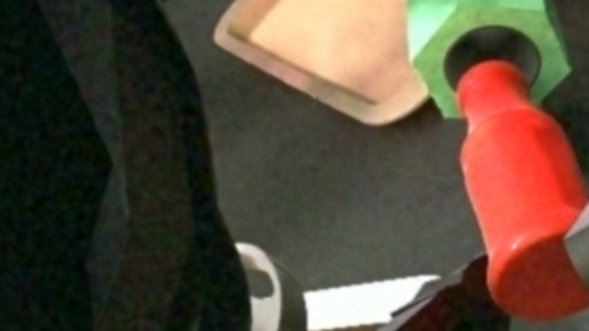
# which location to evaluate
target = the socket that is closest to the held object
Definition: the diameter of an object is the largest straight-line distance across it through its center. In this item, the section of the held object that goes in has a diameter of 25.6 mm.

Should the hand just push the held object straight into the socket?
No. Tilt the held object's rear end 6.6 deg left and 2.9 deg to the far side, pivoting on its leading end. Shift the held object 1.5 mm right. Then guide it straight in.
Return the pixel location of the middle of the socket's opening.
(492, 66)
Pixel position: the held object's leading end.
(491, 89)
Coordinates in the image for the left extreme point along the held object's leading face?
(456, 96)
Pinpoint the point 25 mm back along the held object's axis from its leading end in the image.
(509, 141)
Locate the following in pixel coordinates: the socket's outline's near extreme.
(487, 29)
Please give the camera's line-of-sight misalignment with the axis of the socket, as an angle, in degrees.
37.8
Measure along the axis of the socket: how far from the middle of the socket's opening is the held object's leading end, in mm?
9.9 mm
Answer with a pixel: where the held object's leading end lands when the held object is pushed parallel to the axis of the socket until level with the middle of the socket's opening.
(488, 68)
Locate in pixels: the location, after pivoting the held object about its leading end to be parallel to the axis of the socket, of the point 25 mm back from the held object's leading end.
(500, 146)
